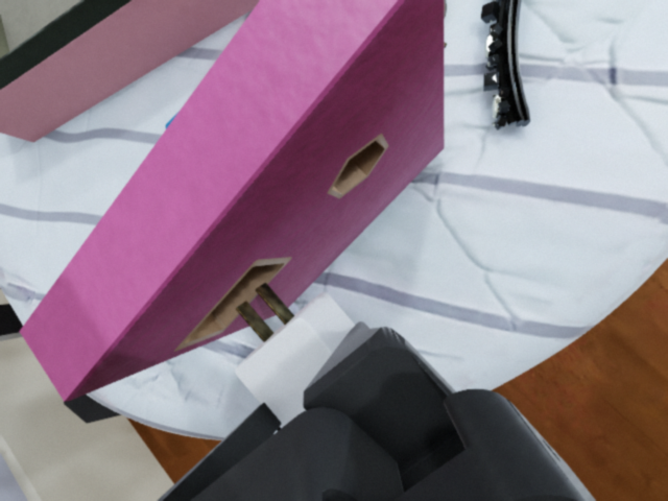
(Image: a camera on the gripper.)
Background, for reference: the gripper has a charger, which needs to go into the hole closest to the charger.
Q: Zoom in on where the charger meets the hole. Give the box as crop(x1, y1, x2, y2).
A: crop(150, 170, 400, 420)
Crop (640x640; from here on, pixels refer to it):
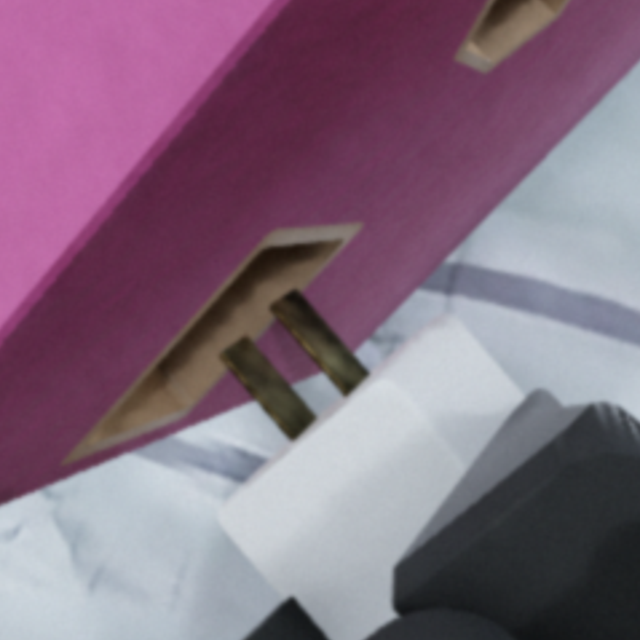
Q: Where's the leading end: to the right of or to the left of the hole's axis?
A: Right
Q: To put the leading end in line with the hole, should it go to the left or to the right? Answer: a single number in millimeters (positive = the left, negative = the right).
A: 5
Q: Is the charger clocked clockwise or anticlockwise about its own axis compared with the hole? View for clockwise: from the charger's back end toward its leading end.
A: Anticlockwise
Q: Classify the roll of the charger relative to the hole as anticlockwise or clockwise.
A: Anticlockwise
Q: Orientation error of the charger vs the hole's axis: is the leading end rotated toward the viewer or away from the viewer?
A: Toward
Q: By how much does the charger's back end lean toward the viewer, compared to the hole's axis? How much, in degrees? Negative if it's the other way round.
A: -10
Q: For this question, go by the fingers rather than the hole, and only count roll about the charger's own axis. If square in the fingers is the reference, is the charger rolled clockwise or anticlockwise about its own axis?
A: Anticlockwise
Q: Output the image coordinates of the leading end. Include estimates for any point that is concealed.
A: [256, 321]
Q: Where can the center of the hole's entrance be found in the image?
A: [221, 337]
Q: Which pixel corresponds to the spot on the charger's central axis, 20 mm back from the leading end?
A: [346, 426]
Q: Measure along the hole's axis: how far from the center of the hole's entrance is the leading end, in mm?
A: 1 mm
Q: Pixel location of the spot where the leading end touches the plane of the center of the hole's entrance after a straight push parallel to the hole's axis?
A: [250, 313]
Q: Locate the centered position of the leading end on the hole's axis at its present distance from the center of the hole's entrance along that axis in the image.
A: [228, 345]
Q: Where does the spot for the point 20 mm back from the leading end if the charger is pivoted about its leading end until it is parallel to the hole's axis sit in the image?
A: [344, 426]
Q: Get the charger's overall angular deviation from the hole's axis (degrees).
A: 10
